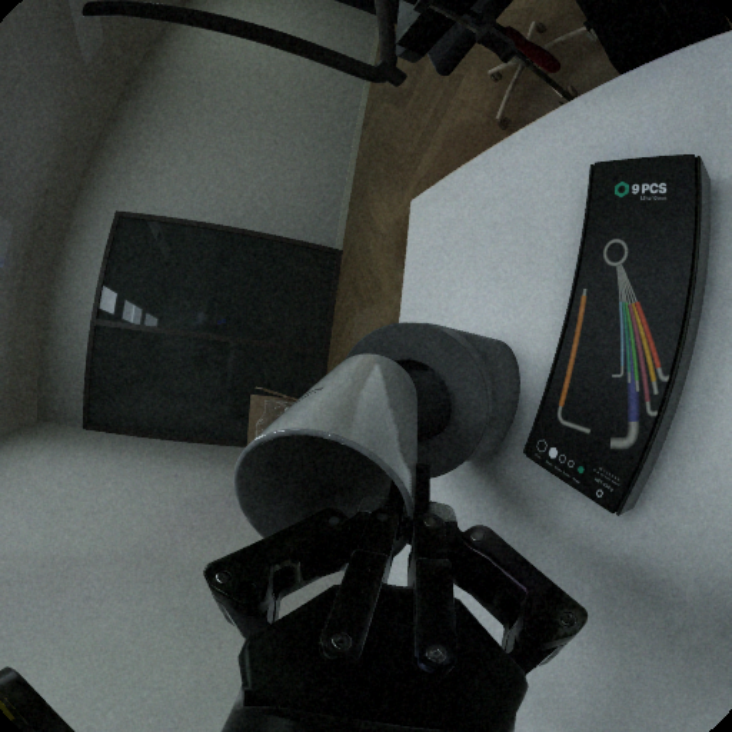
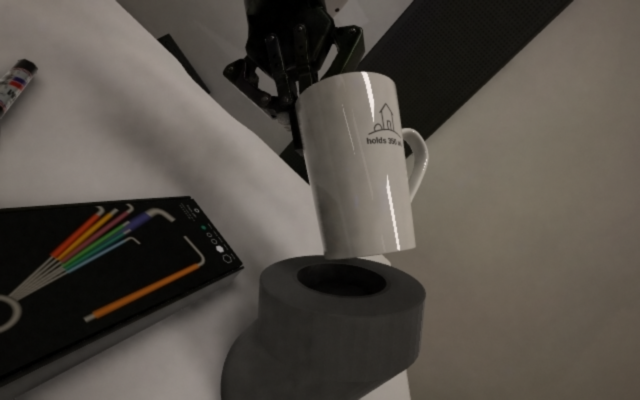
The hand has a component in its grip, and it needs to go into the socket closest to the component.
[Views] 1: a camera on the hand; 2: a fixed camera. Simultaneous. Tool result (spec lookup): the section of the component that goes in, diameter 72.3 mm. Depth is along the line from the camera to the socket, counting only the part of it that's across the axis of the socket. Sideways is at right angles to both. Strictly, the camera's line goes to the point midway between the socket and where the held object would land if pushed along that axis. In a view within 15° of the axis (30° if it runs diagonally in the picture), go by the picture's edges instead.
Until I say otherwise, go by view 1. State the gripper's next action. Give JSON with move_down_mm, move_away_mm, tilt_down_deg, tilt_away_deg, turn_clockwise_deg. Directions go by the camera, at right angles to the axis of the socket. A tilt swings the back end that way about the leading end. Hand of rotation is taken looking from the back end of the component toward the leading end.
{"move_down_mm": 18.3, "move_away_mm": -12.6, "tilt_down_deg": -17, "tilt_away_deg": 5, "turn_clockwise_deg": 0}
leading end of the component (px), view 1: (370, 398)
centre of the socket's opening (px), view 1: (406, 404)
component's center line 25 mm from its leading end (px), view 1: (363, 412)
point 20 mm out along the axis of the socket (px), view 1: (398, 410)
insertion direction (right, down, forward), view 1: [0.42, -0.11, 0.90]
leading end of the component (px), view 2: (369, 252)
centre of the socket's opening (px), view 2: (341, 277)
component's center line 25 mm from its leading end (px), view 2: (364, 221)
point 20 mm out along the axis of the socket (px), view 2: (342, 253)
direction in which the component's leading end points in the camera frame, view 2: [0.14, 0.98, -0.15]
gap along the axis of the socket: 24.7 mm
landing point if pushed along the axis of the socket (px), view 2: (366, 283)
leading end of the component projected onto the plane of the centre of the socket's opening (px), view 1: (382, 392)
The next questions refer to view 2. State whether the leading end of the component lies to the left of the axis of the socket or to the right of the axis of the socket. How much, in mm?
right, 20.7 mm
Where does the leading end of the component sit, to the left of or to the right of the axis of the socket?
right
